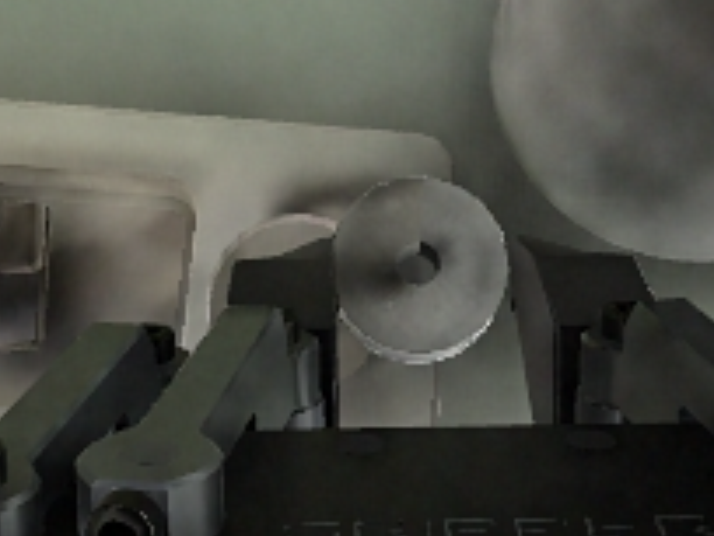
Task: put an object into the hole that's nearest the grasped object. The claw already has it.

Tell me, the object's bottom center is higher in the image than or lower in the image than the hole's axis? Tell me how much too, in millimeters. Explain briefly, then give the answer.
Bottom at x=415, y=276, hole at x=296, y=301
Gap along the axis ≈ 8.0 mm
Pushed straight in, it lands at x=413, y=286
Its miss has a component of 15.4 px up in the image
Scale that way ≈ 6.49 px/mm
Offset = 15.4 / 6.49 = 2.4 mm
So: higher, 2.4 mm

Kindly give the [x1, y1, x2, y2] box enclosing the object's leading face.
[330, 193, 501, 363]

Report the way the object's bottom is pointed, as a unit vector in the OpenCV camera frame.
[0.00, 0.30, 0.95]

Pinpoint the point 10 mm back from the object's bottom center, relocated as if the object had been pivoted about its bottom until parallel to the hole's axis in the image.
x=418, y=264

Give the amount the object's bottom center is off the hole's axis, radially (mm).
18.1 mm
